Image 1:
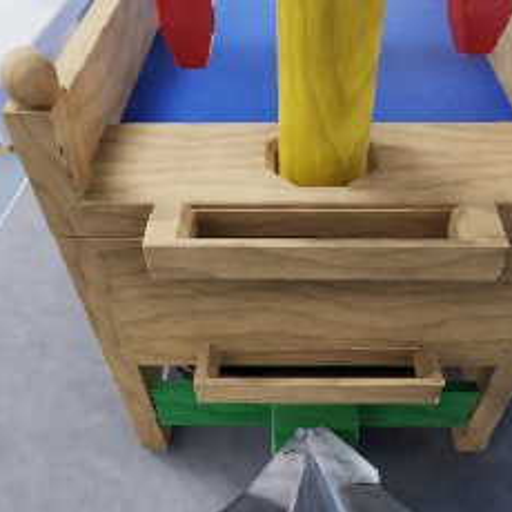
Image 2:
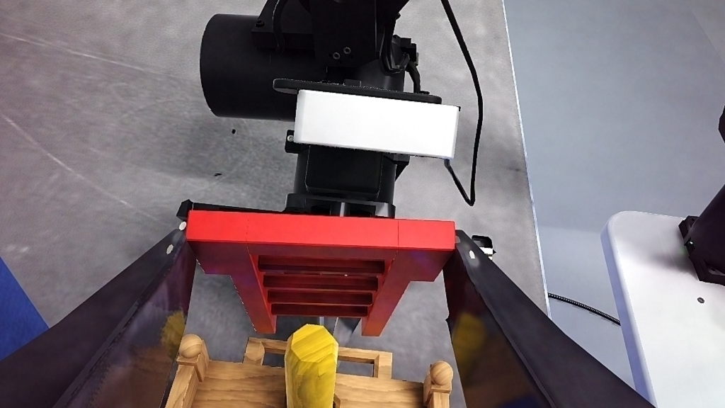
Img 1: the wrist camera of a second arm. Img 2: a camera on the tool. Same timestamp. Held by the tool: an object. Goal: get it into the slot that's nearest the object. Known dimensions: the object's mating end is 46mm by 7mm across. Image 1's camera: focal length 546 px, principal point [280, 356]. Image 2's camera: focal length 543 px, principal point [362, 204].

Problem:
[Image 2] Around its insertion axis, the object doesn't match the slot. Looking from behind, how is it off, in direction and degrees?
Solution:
Counter-clockwise by 5.0°

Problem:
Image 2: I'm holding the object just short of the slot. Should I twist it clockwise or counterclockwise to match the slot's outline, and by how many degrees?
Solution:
Clockwise, 5.0 degrees.

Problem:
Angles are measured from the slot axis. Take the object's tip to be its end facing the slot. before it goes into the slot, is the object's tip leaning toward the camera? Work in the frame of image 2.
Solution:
no

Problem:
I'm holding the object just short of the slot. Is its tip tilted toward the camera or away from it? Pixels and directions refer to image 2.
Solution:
Away from the camera.

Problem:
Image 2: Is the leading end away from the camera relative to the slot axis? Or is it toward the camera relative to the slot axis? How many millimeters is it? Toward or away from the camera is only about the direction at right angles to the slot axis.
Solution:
toward, 0.1 mm
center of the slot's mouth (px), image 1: [323, 219]
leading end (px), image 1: [334, 60]
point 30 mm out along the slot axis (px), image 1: [334, 32]
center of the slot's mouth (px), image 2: [318, 359]
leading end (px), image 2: [318, 328]
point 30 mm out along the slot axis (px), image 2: [319, 323]
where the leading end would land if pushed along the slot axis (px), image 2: [317, 359]
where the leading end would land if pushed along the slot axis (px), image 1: [325, 218]
